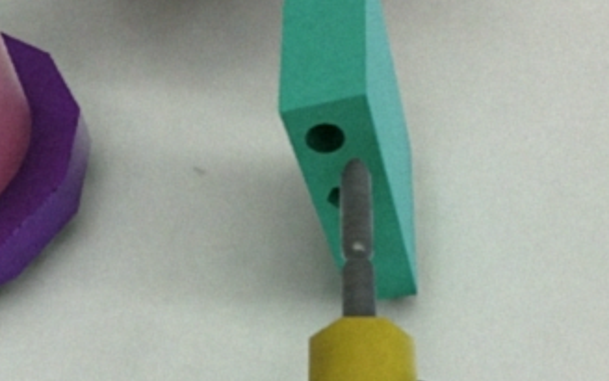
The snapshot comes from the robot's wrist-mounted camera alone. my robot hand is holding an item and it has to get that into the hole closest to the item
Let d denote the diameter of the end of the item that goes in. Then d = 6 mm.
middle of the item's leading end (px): [354, 164]
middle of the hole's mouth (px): [325, 138]
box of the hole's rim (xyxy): [305, 123, 344, 153]
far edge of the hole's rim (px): [325, 153]
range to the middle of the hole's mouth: 17.5 cm
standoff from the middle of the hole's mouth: 7.2 mm
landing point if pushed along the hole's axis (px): [354, 137]
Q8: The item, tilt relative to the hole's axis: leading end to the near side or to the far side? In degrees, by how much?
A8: 8° to the far side
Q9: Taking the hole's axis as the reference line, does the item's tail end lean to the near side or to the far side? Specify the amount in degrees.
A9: 8° to the near side
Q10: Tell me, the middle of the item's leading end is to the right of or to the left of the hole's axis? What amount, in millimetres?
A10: 6.0 mm right
